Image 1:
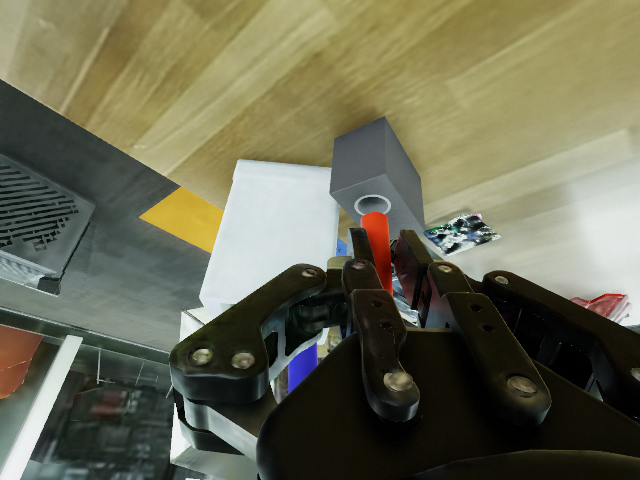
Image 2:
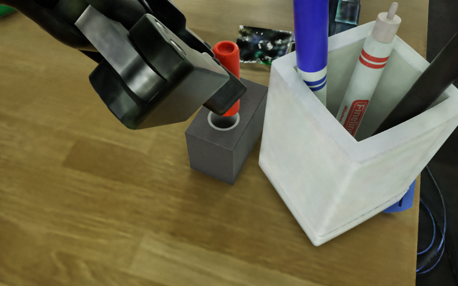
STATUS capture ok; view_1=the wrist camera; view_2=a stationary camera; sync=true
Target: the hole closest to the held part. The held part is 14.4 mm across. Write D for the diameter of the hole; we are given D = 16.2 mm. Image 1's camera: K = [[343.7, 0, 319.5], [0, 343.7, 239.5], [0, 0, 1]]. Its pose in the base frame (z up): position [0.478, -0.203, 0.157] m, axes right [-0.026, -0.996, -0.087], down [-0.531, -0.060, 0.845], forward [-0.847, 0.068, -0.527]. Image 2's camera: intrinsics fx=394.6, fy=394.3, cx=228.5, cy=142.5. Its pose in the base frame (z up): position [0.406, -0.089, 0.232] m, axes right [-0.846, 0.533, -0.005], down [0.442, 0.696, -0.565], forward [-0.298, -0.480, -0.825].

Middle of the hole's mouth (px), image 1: x=372, y=206
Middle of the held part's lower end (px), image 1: x=374, y=219
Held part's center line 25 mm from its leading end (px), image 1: x=376, y=261
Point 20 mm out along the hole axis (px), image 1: x=372, y=237
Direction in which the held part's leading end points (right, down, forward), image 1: [0.04, -0.86, 0.51]
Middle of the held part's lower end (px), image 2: x=227, y=107
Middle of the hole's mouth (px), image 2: x=223, y=117
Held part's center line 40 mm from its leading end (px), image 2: x=226, y=55
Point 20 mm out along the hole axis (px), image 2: x=223, y=96
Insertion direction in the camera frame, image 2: [0.00, 0.57, 0.82]
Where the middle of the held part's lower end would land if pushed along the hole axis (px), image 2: x=227, y=114
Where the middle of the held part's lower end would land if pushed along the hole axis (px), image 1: x=374, y=210
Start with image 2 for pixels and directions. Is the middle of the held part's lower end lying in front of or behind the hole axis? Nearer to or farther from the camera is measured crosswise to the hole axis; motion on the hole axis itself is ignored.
Behind
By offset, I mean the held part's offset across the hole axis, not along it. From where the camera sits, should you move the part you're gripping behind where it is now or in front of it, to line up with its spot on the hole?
In front
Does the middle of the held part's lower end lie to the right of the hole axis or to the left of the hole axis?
Right
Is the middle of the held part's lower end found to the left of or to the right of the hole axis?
Right
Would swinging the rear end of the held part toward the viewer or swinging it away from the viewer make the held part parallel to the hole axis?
Toward
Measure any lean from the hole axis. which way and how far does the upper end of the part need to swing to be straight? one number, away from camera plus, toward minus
-3°
